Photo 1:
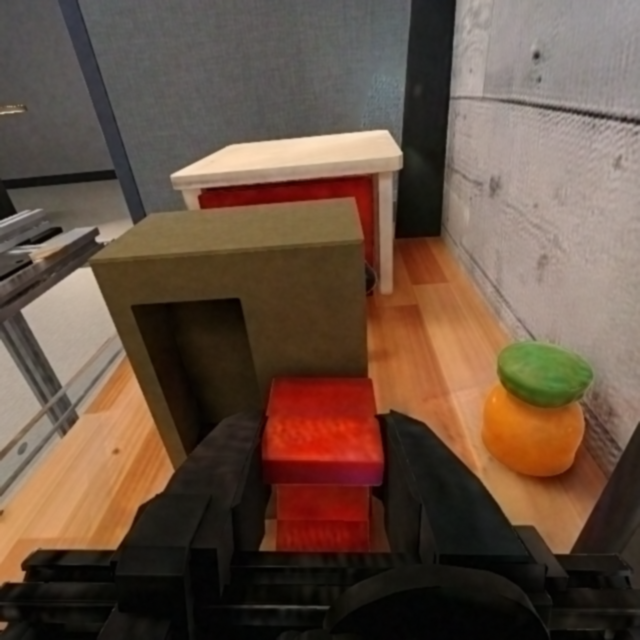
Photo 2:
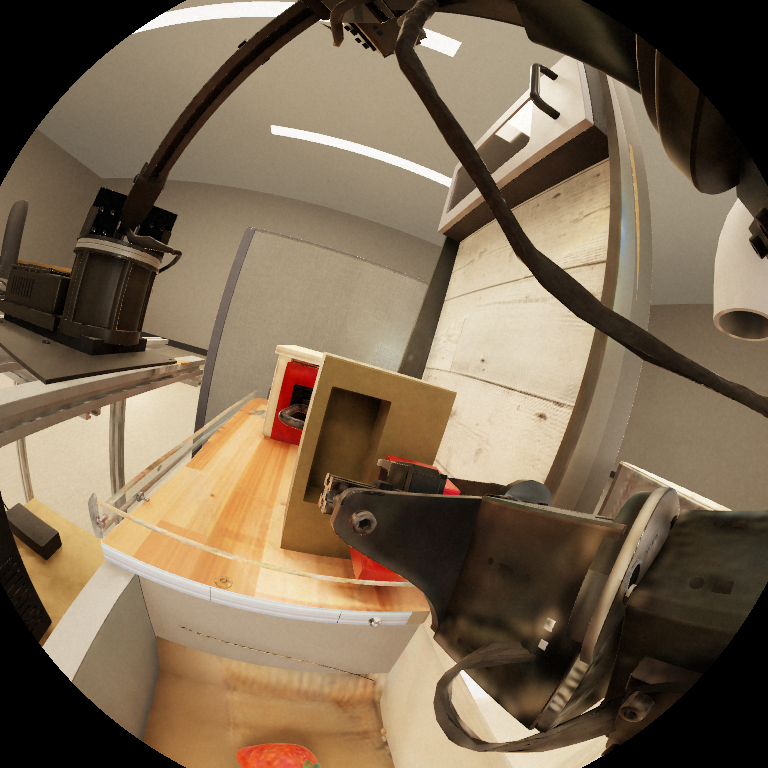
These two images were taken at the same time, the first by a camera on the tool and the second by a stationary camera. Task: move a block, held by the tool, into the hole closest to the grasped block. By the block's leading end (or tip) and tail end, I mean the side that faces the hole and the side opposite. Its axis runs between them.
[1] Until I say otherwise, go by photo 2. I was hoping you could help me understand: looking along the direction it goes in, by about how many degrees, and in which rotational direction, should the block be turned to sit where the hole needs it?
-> 4° counterclockwise
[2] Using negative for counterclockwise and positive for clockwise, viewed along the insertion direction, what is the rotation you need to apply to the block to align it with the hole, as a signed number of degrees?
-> -4°
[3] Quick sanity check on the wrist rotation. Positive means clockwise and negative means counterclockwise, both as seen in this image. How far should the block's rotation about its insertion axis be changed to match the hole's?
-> -4°
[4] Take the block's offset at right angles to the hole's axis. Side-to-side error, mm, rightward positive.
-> 11.2 mm
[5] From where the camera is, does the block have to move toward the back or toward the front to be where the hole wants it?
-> front
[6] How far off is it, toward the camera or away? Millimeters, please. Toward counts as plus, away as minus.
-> -39.3 mm
